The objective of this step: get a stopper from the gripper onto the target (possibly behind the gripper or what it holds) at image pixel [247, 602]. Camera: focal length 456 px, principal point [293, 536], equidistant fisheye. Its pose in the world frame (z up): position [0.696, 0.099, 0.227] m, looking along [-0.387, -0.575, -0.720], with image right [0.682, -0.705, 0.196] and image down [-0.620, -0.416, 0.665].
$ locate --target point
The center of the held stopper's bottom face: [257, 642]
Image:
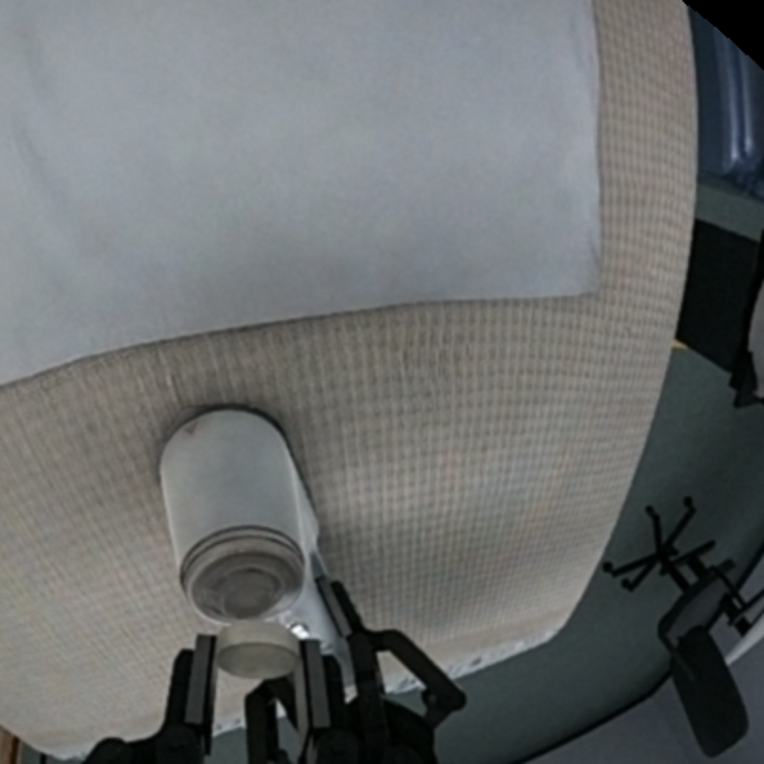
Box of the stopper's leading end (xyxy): [215, 620, 299, 660]
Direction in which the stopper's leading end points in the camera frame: [-0.03, -0.74, 0.67]
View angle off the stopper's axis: 61°
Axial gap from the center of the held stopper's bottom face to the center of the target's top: 29 mm
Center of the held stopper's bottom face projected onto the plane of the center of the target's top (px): [247, 584]
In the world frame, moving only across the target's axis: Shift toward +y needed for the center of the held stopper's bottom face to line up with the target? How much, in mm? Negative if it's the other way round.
-7
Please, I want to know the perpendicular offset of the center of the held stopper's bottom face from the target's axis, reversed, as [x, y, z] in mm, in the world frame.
[-8.6, -7.4, 0.0]
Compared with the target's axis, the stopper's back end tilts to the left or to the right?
Left
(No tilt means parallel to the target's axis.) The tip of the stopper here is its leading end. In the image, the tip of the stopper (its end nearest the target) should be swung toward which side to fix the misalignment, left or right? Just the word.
left
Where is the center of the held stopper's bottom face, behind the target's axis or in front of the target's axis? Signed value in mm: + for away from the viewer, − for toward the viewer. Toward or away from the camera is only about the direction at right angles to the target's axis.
-11
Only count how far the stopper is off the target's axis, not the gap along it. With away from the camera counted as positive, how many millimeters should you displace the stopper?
11 mm
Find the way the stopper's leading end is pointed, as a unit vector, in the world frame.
[0.17, -0.06, -0.98]
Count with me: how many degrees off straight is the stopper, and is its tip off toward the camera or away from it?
5 degrees, toward the camera.
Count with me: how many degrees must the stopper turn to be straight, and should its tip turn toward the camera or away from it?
5 degrees, away from the camera.
